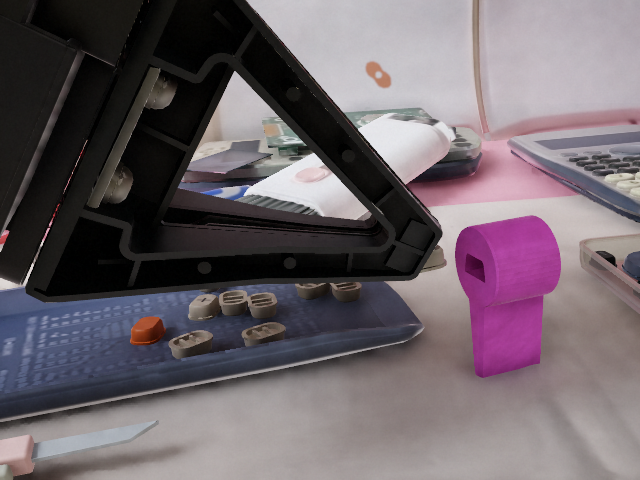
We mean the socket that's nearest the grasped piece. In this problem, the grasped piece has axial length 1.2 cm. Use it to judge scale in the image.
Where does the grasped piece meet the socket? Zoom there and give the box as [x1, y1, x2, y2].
[400, 190, 520, 310]
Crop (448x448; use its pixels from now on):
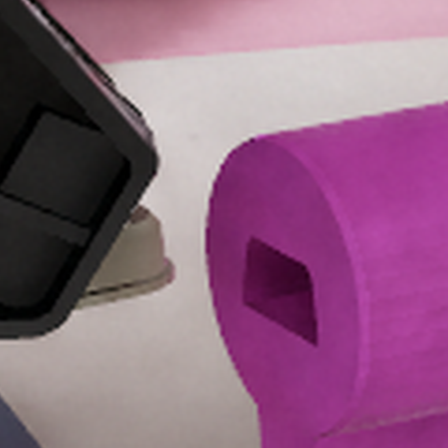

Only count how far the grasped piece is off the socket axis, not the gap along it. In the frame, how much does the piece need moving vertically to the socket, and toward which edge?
4.8 mm, toward the bottom edge

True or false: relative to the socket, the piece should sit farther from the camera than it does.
False
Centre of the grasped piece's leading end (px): (160, 232)
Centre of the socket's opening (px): (279, 288)
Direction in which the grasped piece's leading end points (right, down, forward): [0.94, -0.19, 0.28]
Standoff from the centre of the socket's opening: 6.2 mm
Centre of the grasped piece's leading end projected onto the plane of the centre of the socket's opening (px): (248, 215)
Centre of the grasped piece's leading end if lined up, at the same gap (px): (190, 305)
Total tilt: 2°
